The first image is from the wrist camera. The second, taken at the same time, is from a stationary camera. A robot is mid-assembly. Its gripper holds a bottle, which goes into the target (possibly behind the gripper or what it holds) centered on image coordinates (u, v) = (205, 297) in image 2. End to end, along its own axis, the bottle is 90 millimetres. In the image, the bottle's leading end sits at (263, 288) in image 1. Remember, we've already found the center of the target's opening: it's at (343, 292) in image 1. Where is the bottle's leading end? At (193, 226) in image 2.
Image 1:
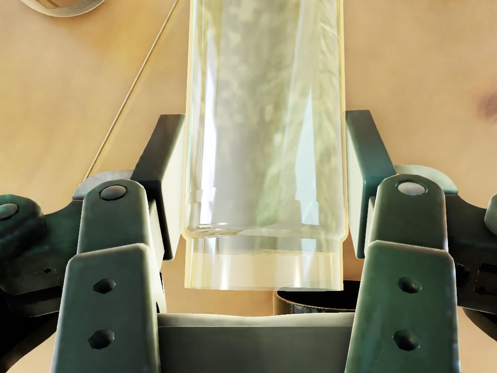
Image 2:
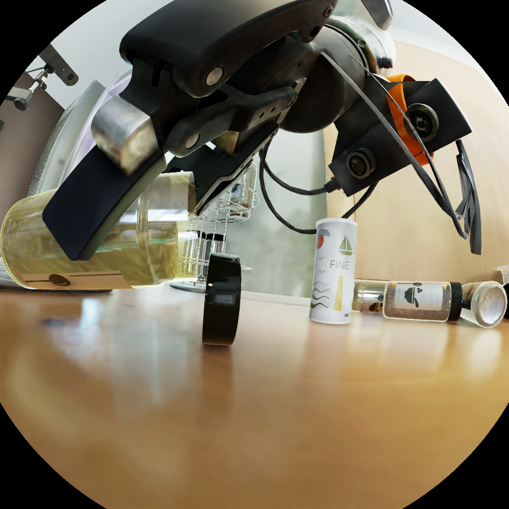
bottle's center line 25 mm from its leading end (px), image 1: (264, 191)
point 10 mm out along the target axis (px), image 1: (343, 260)
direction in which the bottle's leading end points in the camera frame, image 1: [-0.02, 0.98, -0.18]
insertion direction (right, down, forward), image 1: [0.01, 1.00, -0.01]
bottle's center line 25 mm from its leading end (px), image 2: (130, 230)
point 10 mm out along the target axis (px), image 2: (184, 295)
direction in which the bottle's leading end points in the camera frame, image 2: [0.98, -0.06, 0.21]
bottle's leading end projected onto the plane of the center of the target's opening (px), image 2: (212, 228)
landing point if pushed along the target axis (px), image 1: (263, 316)
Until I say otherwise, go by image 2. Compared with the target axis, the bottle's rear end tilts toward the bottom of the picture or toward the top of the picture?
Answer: down
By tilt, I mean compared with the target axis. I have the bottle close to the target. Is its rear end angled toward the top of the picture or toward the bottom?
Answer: Bottom
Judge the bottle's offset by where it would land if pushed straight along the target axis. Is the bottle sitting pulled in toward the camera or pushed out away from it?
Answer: Pulled in toward the camera, 23.6 mm.
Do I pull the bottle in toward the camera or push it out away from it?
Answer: Push it out away from the camera, 23.6 mm.
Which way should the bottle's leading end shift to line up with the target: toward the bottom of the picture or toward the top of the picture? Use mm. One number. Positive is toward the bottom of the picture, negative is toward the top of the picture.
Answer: 28.7
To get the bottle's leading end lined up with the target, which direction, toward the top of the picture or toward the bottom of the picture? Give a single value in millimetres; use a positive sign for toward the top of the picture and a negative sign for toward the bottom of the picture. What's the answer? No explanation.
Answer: -28.7
